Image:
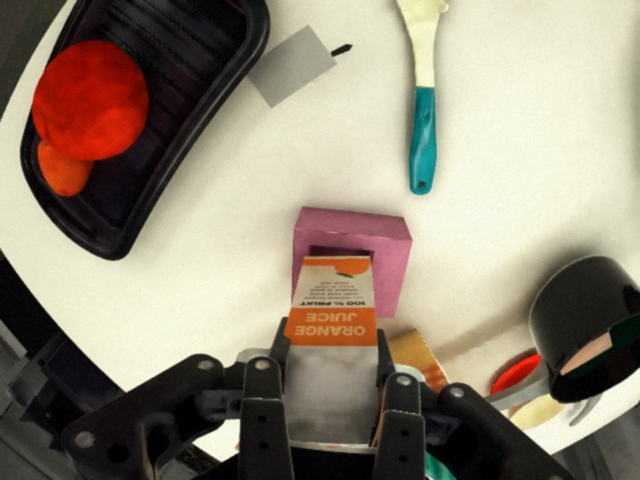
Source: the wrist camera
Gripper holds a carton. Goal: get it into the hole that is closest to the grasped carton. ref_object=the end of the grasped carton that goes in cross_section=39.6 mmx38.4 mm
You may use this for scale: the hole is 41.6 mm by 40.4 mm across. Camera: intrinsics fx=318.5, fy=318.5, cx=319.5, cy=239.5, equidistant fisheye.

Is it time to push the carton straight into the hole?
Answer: Not yet. Twist the carton 7.2° clockwise, as seen from its back end. Then guide it straight in.
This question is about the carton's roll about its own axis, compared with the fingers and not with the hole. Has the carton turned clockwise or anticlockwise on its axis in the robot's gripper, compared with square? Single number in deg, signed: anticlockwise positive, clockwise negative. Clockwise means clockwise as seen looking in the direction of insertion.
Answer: 9.0
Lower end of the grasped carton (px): [337, 284]
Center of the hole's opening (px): [337, 276]
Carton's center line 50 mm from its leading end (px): [332, 342]
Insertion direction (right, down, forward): [0.08, -0.44, 0.89]
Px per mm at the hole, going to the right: 1.6
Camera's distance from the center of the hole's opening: 20.2 cm
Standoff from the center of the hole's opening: 9 mm
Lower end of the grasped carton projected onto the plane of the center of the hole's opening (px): [337, 276]
